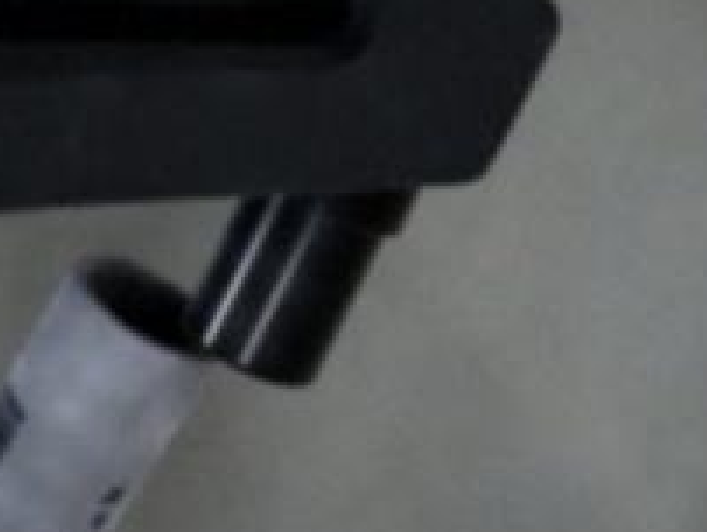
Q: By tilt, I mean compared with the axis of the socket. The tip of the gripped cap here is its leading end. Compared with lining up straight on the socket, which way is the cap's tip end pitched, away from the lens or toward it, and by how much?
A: Toward the lens, 6°
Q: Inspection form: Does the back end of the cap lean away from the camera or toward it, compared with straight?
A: The back end leans 6° away from the camera.
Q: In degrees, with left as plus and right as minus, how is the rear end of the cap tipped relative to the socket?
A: +7°
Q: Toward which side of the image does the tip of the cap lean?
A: Right
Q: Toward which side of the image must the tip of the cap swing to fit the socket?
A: Left
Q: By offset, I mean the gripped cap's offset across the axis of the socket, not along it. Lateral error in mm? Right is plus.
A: 9 mm
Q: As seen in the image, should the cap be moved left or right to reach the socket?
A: Left
